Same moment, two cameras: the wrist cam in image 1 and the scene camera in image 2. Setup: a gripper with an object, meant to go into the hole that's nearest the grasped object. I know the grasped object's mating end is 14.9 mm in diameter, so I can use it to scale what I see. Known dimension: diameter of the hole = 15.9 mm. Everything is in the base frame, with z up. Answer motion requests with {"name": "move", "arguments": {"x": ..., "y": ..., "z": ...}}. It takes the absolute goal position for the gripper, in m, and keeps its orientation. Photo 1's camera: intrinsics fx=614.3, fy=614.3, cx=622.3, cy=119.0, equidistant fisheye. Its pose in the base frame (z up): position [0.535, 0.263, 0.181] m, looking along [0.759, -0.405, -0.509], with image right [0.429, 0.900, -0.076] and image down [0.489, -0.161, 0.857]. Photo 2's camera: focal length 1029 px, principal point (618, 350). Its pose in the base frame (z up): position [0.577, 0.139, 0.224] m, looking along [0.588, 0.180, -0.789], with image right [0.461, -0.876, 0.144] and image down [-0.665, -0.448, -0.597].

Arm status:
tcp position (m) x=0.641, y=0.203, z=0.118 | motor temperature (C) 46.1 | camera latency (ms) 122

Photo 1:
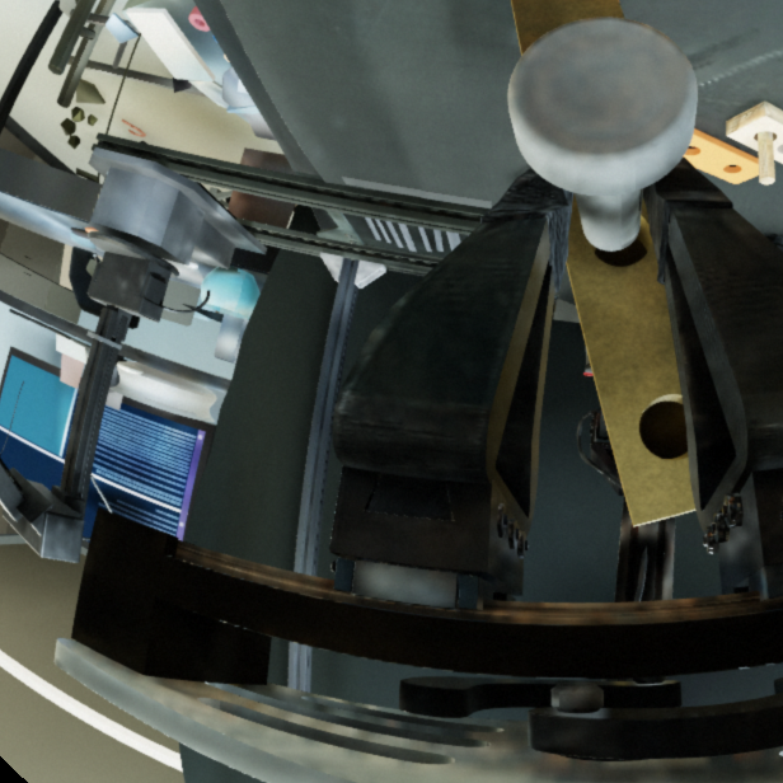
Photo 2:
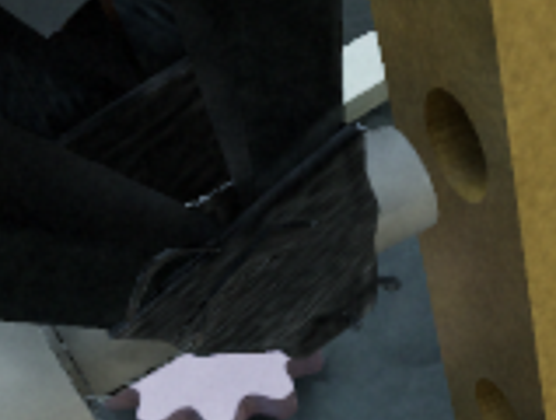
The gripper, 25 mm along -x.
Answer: {"name": "move", "arguments": {"x": 0.616, "y": 0.203, "z": 0.118}}
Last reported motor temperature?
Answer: 46.1 C
